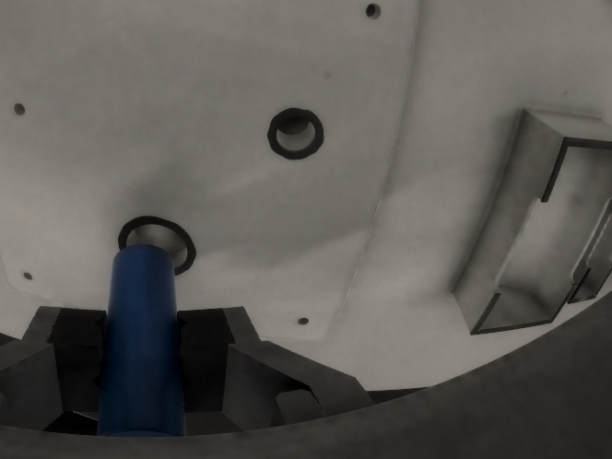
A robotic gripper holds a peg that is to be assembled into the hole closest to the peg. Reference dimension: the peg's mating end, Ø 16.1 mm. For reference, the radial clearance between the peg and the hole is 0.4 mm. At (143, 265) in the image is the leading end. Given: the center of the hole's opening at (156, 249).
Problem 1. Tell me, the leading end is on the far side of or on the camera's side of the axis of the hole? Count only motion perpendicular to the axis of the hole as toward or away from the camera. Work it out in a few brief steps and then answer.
Leading end at (143, 265), hole at (156, 249)
Gap along the axis ≈ 7.0 mm
Pushed straight in, it lands at (149, 248)
Its miss has a component of 2.3 px away from the camera
Scale that way ≈ 2.65 px/mm
Offset = 2.3 / 2.65 = 0.9 mm
So: far side
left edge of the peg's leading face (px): (113, 259)
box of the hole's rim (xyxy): [126, 224, 187, 271]
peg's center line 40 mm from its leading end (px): (142, 400)
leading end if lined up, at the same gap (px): (150, 265)
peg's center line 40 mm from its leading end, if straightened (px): (91, 391)
